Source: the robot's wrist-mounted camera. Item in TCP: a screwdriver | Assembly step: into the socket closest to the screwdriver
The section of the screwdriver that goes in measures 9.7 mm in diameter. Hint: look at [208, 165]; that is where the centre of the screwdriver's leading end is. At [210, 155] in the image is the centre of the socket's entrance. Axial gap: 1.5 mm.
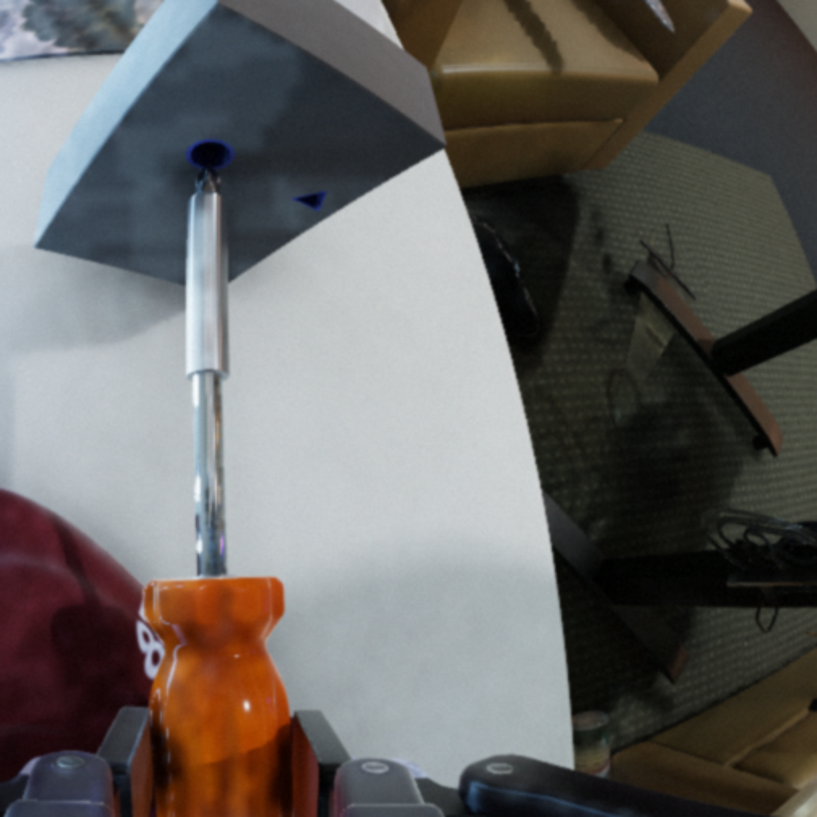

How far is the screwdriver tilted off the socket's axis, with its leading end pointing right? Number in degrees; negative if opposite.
-1
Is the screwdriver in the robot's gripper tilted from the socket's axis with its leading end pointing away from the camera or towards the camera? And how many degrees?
towards, 1°
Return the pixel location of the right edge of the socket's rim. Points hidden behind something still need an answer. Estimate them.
[230, 155]
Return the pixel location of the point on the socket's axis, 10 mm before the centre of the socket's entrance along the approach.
[209, 183]
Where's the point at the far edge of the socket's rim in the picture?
[209, 167]
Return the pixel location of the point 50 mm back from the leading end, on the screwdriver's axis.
[207, 335]
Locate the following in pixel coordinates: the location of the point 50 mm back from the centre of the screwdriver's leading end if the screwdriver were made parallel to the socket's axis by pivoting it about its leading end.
[204, 334]
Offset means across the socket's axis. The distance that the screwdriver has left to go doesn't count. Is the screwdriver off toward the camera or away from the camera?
away from the camera
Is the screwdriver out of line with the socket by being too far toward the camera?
No
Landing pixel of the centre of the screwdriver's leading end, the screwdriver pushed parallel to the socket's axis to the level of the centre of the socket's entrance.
[208, 160]
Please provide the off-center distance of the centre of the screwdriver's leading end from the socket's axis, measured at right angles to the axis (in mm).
2.5 mm
